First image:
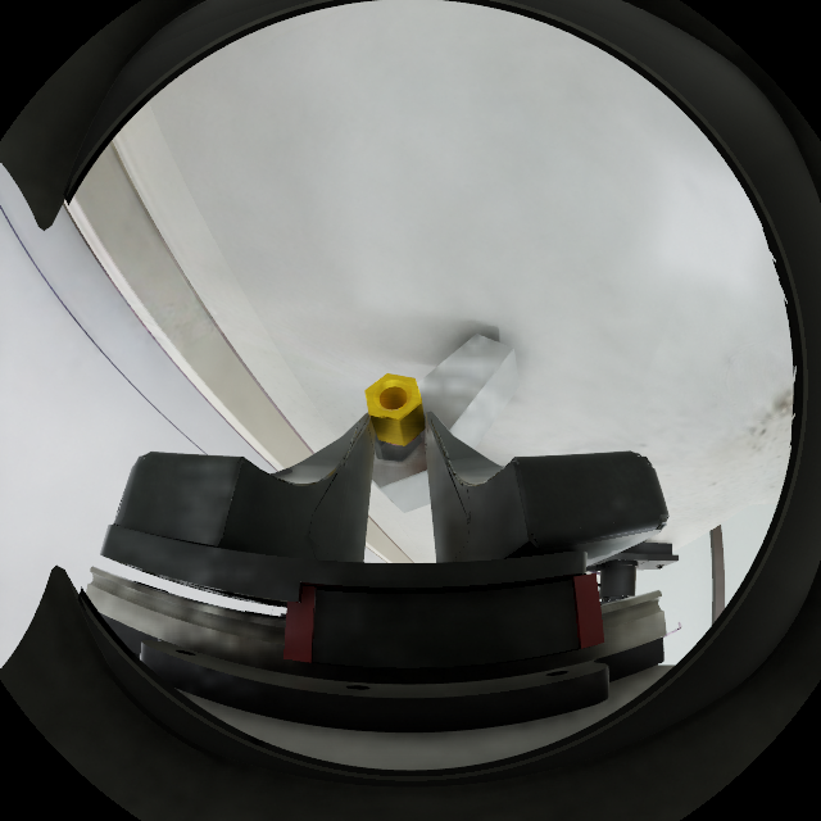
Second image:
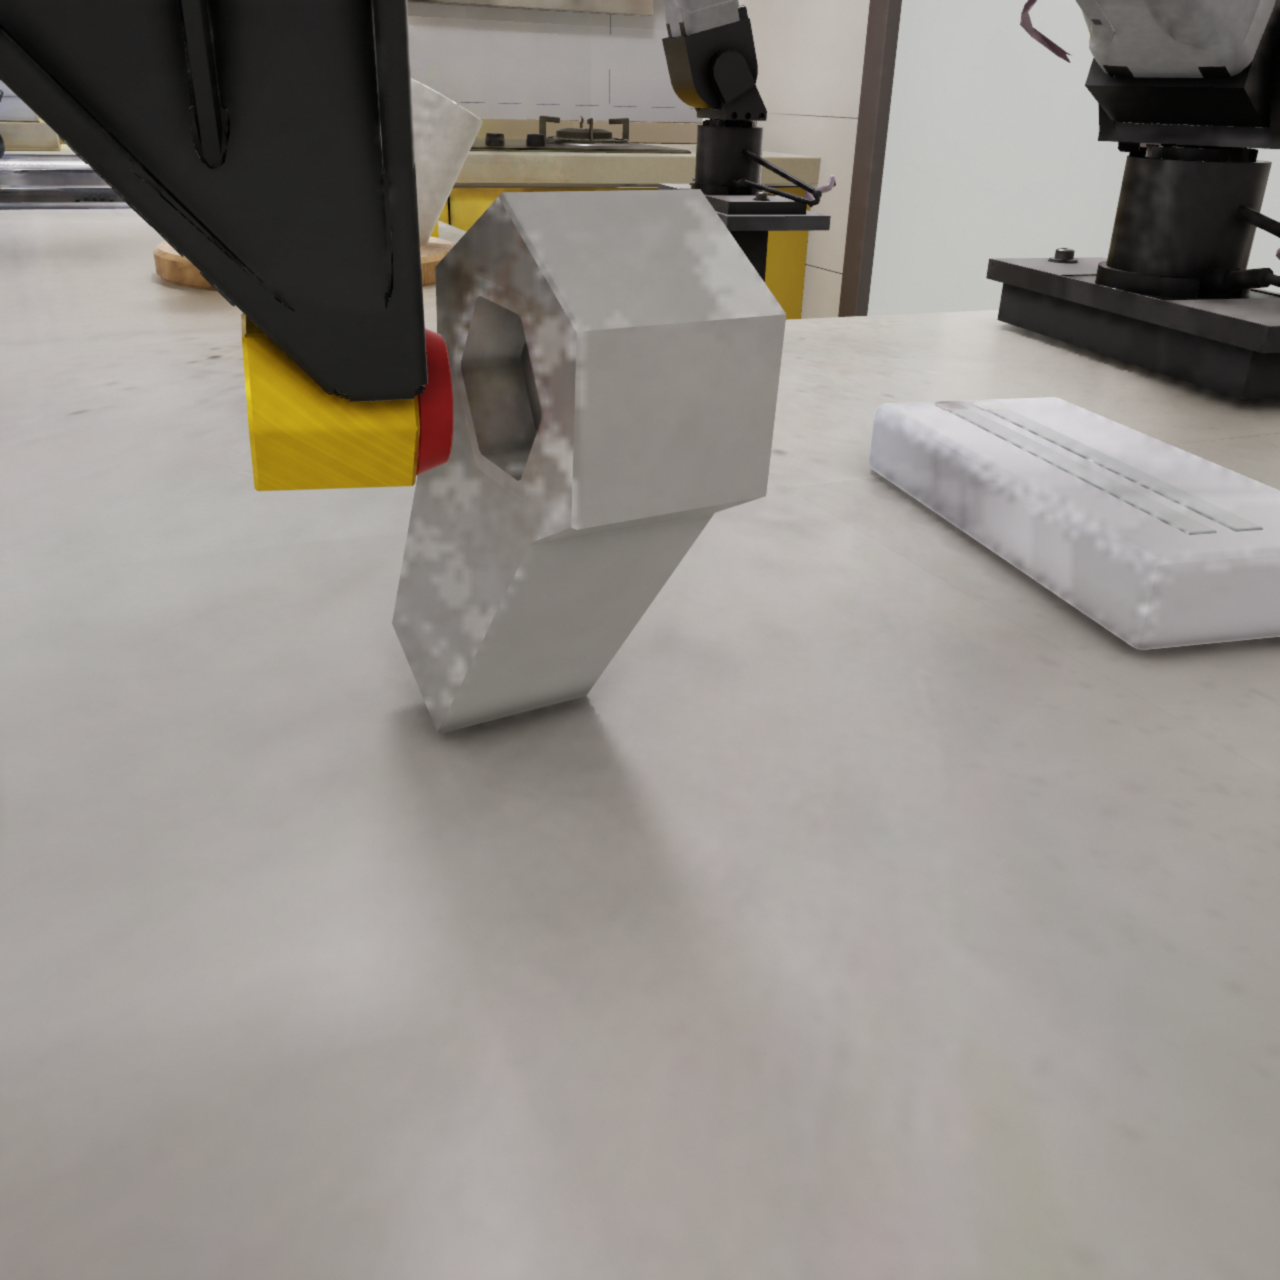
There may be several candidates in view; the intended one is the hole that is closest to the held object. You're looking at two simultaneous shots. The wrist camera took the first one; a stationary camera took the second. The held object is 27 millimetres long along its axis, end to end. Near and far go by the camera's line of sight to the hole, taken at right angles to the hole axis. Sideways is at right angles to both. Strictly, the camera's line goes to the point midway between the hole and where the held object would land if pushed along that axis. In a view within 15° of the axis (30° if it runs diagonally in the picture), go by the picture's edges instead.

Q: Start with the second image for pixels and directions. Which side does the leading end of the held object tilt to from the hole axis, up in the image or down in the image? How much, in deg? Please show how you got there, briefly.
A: Leading end at (444, 399)
20 mm back along its center line: (300, 400)
If it were straight, that would be at (307, 414)
The difference has a component of 13.9 px up in the image
At about 7.44 px/mm, that's 13.9 / 7.44 = 1.9 mm
Its rear end leans asin(1.9 / 20) = 5° that way, so its leading end points down in the image
So: down, 5°

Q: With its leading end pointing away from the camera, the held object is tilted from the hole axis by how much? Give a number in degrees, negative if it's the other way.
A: -13

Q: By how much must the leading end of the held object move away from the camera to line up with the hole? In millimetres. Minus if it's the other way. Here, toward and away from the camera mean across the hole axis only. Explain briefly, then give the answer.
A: The second image: leading end at (444, 399), hole at (498, 388)
The first image: leading end at (400, 428), hole at (396, 439)
Let g be the gap along the axis, d the offset away from the second image's camera, and s the offset downward in the second image
s ≈ 0.6 mm
In the second image it looks 8.0 mm out along the axis: 0.91 g + 0.41 d = 8.0
In the first image it looks 4.2 mm across the axis (right is positive): 0.88 d + 0.47 s = 4.2
Solving: g = 6.8 mm, d = 4.5 mm
So: -4.5

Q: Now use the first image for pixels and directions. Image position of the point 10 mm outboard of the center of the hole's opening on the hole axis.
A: (389, 427)

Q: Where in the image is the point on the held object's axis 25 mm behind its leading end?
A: (393, 397)

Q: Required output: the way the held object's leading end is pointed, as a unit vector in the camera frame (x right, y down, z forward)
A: [0.09, 0.55, 0.83]

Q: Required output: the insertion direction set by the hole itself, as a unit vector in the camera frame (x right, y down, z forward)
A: [0.32, 0.59, 0.74]

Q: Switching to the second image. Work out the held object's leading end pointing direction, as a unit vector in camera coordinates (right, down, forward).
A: [0.95, -0.07, 0.29]

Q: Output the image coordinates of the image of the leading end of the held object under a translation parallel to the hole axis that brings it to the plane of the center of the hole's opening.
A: (487, 394)

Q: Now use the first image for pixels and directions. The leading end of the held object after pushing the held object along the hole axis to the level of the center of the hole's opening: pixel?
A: (405, 436)

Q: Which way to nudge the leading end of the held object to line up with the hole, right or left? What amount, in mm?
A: left, 4.2 mm

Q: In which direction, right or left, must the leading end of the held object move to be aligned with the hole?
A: left
